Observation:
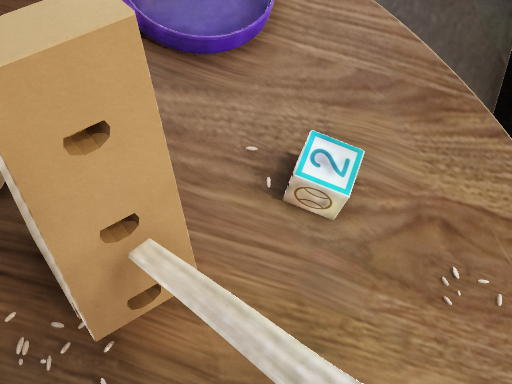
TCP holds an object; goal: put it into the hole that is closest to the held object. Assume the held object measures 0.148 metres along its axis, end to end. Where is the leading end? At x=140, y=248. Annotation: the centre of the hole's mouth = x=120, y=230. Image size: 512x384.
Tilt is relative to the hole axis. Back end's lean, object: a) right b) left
a
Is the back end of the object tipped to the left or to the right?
right
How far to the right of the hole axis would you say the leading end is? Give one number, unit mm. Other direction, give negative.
1.7
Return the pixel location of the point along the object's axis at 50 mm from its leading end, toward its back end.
x=242, y=325
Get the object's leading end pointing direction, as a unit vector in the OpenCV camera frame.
[-0.70, -0.38, 0.61]
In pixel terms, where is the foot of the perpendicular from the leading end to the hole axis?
x=136, y=252
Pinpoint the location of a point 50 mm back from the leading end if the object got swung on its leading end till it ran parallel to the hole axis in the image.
x=219, y=355
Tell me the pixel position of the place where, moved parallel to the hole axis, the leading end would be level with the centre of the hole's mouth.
x=124, y=227
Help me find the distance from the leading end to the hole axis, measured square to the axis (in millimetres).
1.7 mm
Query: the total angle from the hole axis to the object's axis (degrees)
12°
